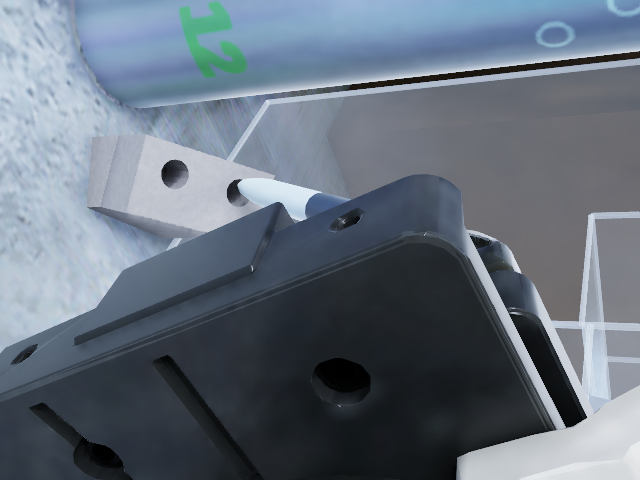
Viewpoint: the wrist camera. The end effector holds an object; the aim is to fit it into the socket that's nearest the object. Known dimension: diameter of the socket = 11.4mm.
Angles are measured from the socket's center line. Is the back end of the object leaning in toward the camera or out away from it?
toward

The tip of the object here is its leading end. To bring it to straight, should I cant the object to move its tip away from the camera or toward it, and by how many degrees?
Tip toward the camera, 8.3°

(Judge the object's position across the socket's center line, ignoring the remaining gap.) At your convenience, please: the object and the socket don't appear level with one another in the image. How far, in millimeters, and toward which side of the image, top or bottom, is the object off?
Toward the top, 3 mm

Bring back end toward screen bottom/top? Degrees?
Toward screen top, 3.6°

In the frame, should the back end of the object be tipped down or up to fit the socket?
up

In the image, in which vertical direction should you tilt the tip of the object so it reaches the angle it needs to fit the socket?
Down

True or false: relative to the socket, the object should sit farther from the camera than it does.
True

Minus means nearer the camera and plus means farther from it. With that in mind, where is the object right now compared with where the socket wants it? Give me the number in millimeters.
-4 mm
